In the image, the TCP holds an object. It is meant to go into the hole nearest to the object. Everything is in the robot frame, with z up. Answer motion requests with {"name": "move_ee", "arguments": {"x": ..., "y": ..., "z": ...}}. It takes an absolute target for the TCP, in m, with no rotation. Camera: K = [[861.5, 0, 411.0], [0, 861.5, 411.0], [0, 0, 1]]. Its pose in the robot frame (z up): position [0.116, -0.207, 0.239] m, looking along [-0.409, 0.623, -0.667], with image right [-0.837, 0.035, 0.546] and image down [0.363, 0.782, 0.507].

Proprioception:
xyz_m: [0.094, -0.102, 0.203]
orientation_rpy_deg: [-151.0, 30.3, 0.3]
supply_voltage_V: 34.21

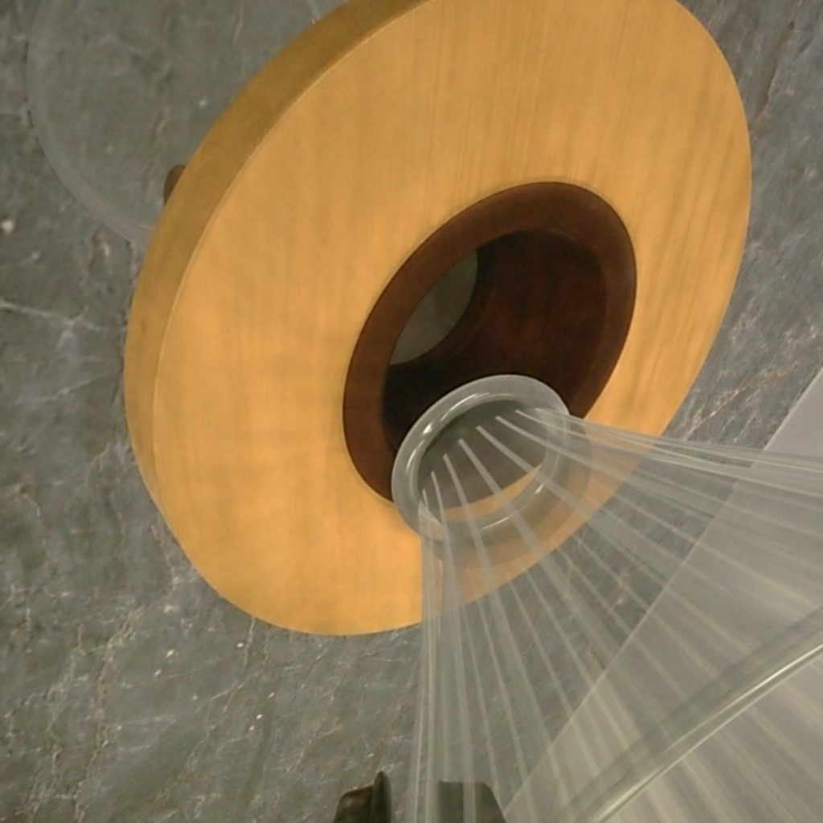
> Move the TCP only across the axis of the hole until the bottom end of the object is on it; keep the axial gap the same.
{"name": "move_ee", "arguments": {"x": 0.086, "y": -0.116, "z": 0.203}}
